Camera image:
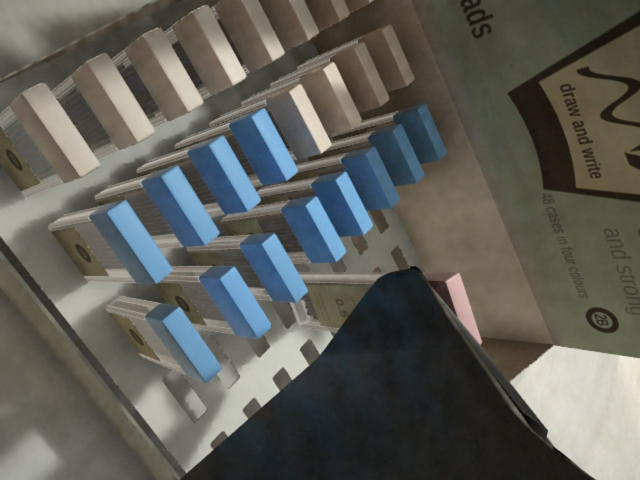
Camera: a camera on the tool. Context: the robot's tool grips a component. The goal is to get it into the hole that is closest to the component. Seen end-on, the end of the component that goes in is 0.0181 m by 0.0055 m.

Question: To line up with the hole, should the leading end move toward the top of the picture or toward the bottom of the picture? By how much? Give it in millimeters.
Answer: Down, 1.7 mm
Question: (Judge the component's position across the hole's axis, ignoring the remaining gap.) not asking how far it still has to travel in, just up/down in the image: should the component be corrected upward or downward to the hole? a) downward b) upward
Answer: a
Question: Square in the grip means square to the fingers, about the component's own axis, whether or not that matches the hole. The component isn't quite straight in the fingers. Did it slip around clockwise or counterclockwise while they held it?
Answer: It slipped around clockwise, 23.6 degrees.
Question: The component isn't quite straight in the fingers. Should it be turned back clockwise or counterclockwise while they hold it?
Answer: It should be turned back counterclockwise, 23.6 degrees.
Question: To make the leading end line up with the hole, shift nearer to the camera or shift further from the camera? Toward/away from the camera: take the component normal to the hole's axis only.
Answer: Nearer
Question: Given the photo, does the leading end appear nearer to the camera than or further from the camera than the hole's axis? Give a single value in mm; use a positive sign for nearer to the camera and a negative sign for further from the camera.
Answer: -4.2
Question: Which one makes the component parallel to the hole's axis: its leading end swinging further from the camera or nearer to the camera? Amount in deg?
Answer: Nearer, 6.3°
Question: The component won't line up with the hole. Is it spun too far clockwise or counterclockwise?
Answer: It's spun 12.6° too far clockwise.
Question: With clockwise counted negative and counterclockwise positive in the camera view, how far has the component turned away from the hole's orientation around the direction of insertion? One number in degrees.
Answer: -12.6°
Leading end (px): (295, 299)
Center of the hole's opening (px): (280, 303)
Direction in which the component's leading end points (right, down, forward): [-0.56, 0.05, 0.83]
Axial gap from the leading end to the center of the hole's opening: 2.6 mm
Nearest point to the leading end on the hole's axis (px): (284, 304)
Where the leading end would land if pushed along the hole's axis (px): (290, 299)
